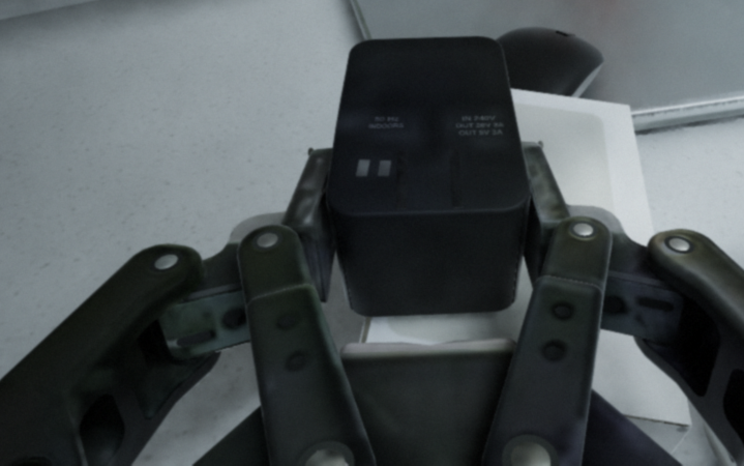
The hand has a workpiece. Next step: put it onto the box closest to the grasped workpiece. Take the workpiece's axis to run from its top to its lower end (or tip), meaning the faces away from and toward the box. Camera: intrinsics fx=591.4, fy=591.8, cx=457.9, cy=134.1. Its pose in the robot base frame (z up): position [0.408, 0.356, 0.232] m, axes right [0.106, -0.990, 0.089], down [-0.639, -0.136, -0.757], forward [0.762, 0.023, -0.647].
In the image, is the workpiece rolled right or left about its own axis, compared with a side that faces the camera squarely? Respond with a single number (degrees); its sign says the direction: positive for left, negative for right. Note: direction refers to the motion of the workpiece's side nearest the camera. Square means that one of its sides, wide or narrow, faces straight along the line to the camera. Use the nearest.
1
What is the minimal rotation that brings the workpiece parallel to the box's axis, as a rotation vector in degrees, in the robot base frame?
[5, 0, 0]
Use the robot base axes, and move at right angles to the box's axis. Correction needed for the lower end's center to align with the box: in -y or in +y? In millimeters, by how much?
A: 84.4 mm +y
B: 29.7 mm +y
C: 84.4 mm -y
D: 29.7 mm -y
D
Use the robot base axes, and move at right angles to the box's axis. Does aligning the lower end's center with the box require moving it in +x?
Yes
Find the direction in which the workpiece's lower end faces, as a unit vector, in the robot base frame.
[0.01, -0.08, -1.00]
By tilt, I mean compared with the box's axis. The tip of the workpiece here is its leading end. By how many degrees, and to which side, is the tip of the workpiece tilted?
5° to the right
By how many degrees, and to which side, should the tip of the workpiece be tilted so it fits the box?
5° to the left
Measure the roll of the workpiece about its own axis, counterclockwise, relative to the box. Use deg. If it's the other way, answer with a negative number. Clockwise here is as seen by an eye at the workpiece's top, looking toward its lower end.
9
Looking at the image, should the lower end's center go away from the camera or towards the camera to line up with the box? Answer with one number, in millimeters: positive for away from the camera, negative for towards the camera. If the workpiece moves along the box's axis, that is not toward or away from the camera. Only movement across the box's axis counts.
11.4
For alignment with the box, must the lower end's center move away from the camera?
Yes
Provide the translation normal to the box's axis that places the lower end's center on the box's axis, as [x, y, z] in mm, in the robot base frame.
[10.2, -29.7, 0.0]
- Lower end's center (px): (431, 210)
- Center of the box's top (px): (524, 206)
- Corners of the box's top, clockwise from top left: (425, 75), (631, 103), (694, 429), (345, 377)
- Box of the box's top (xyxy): [345, 75, 694, 429]
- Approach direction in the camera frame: [-0.09, 0.76, 0.65]
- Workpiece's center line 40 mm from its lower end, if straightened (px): (439, 109)
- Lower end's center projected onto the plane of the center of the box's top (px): (430, 216)
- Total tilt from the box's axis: 5 deg
